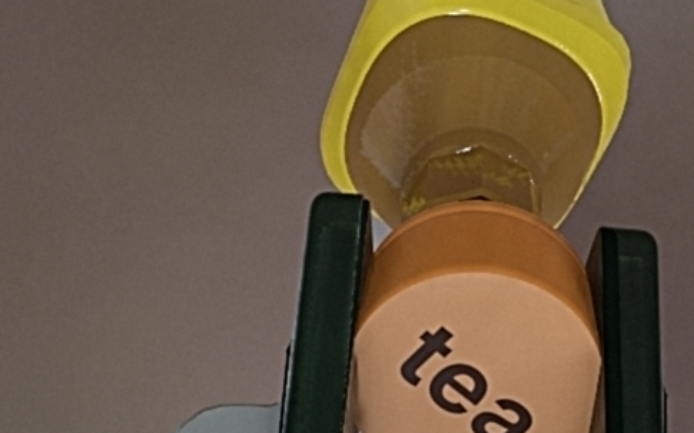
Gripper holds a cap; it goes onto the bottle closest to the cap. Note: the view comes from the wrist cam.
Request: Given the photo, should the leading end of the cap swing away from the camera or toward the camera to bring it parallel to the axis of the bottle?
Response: Toward

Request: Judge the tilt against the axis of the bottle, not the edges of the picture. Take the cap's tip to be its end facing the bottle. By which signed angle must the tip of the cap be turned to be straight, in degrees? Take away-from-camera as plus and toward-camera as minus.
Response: -5°

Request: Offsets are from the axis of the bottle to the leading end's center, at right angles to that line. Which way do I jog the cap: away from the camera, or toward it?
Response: away

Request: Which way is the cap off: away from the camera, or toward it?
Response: toward

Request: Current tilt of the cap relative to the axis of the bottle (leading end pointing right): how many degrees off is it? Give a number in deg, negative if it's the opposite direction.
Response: 1

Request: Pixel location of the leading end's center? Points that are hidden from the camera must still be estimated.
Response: (474, 304)

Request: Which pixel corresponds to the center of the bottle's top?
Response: (472, 254)

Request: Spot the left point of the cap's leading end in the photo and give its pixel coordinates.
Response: (359, 304)

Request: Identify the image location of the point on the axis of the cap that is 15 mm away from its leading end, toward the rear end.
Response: (474, 362)

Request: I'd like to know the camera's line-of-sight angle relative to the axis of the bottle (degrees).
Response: 31

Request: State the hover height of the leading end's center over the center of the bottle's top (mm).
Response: 35.2

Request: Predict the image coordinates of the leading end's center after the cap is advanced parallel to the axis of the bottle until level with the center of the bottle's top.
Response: (473, 186)
